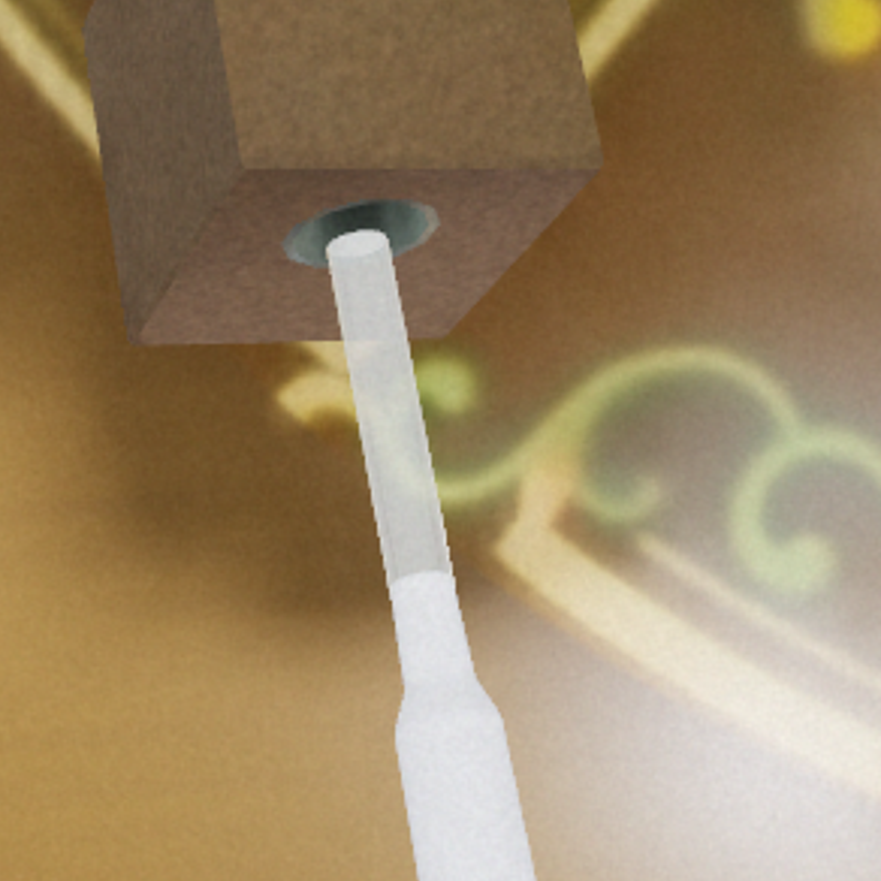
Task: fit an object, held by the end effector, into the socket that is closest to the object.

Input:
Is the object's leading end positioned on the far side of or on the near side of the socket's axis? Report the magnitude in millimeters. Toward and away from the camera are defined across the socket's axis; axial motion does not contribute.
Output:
4.7 mm to the near side
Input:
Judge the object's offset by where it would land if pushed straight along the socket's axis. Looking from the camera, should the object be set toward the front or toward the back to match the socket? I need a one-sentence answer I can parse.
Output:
It should be set toward the back.
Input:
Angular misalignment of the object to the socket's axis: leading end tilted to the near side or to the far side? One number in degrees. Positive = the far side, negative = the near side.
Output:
0
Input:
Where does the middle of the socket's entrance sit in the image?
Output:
(360, 234)
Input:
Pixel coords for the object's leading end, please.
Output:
(357, 244)
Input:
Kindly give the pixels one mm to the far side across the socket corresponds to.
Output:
5.2
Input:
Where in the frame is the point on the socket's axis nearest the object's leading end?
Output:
(366, 266)
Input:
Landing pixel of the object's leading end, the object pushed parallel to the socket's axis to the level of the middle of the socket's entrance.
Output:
(351, 210)
